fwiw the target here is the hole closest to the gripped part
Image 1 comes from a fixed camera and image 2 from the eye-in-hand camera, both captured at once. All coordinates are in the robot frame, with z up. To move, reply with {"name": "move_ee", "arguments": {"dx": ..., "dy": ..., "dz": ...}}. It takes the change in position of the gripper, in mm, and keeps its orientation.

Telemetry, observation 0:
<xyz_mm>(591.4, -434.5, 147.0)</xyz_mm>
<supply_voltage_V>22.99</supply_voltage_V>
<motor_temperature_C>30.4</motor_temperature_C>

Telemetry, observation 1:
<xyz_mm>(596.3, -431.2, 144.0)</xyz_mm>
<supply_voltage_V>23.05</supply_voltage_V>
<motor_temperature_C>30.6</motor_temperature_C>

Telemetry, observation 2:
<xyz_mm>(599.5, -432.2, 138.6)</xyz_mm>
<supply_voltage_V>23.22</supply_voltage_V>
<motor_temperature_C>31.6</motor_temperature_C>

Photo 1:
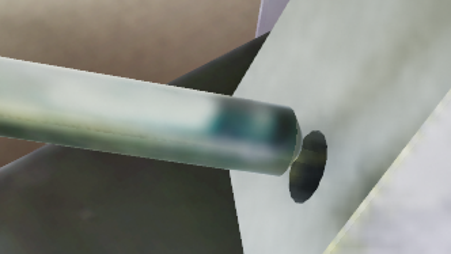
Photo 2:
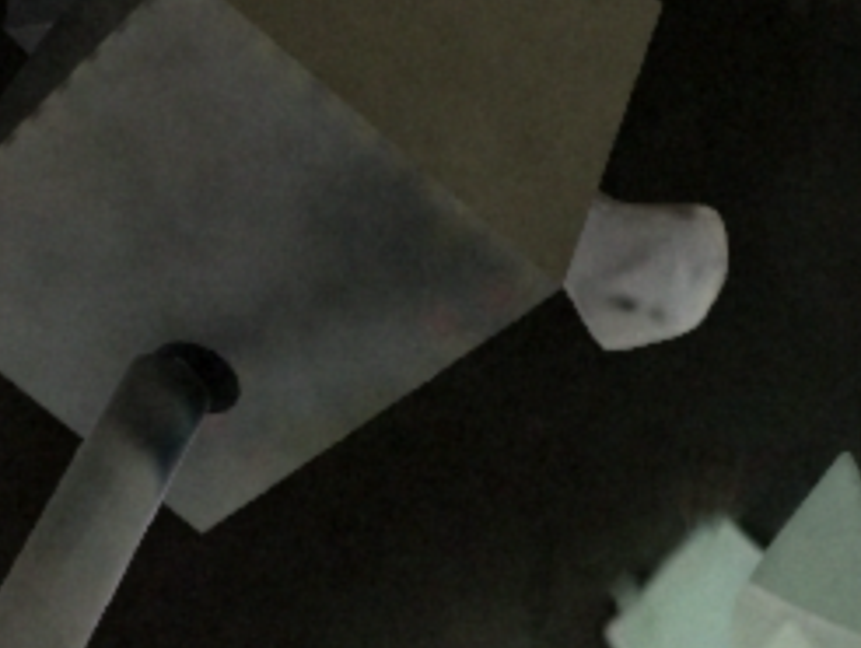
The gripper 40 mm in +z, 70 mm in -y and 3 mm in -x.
{"name": "move_ee", "arguments": {"dx": -3.0, "dy": -70.0, "dz": 40.0}}
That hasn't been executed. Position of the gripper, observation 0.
(591.4, -434.5, 147.0)
